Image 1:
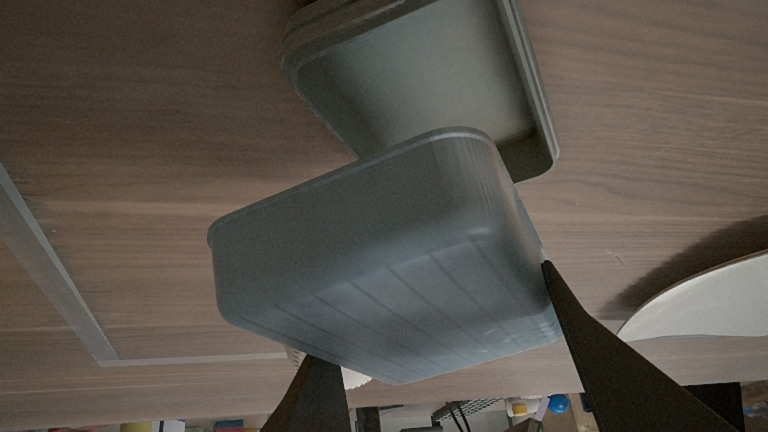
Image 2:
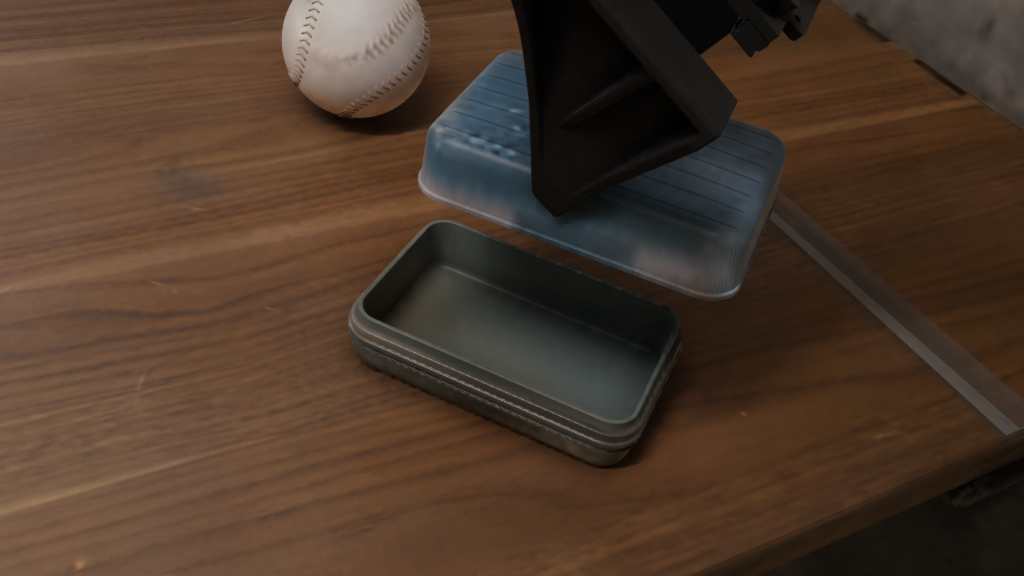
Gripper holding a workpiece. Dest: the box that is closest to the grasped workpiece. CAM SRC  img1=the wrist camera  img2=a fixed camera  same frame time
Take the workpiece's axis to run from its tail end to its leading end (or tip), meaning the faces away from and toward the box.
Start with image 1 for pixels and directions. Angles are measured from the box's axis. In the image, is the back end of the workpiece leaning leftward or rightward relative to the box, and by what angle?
Rightward, 3°
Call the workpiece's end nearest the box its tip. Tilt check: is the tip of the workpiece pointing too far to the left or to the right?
left
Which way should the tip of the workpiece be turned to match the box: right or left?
Right
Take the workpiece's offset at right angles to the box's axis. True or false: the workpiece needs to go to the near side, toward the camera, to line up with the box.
False
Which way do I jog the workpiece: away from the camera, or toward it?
away
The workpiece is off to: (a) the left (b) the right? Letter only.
a
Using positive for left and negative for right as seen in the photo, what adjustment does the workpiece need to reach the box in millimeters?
-18.5 mm
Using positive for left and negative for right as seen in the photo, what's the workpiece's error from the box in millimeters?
+18.5 mm
